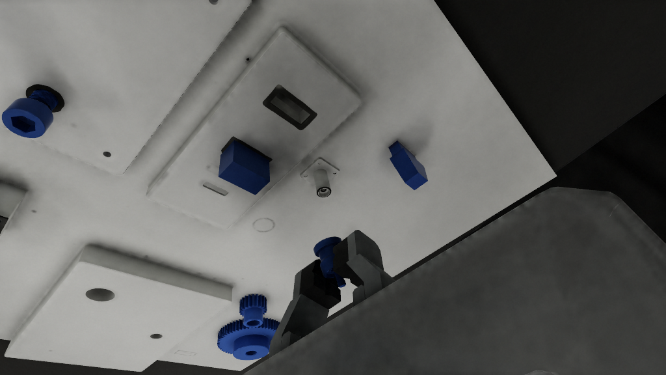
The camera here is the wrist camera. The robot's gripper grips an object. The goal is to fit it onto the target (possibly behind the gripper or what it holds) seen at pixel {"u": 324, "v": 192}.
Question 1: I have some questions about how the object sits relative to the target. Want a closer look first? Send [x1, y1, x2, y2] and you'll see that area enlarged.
[240, 180, 380, 320]
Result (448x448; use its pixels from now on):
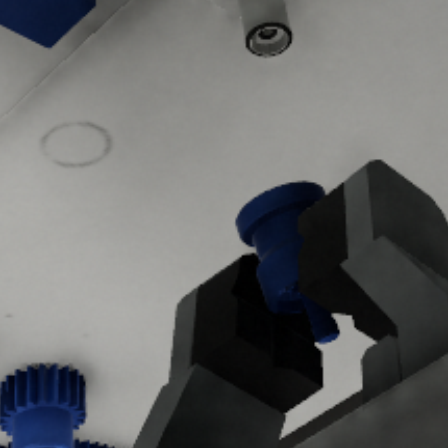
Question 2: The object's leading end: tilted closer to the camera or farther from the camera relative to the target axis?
closer
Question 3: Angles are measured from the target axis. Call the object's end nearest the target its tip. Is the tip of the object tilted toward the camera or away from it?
toward
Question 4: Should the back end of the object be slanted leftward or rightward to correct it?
It should be slanted leftward.
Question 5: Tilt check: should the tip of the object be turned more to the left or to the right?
right
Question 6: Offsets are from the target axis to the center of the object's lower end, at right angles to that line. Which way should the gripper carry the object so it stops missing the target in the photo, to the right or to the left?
It should carry it to the right.
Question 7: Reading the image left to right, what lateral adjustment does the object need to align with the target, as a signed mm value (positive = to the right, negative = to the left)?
+4 mm
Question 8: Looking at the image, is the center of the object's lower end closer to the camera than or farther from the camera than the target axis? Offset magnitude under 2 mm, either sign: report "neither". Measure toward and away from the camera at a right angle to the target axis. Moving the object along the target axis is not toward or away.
farther
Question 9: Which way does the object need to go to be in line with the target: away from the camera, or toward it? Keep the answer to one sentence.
It needs to go toward the camera.
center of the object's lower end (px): [279, 205]
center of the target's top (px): [269, 41]
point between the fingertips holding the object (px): [308, 243]
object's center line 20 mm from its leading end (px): [325, 322]
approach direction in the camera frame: [-0.17, -0.69, 0.70]
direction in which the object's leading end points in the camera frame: [-0.35, -0.77, 0.53]
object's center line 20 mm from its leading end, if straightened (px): [300, 317]
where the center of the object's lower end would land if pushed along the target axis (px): [250, 57]
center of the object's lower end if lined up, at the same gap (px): [300, 189]
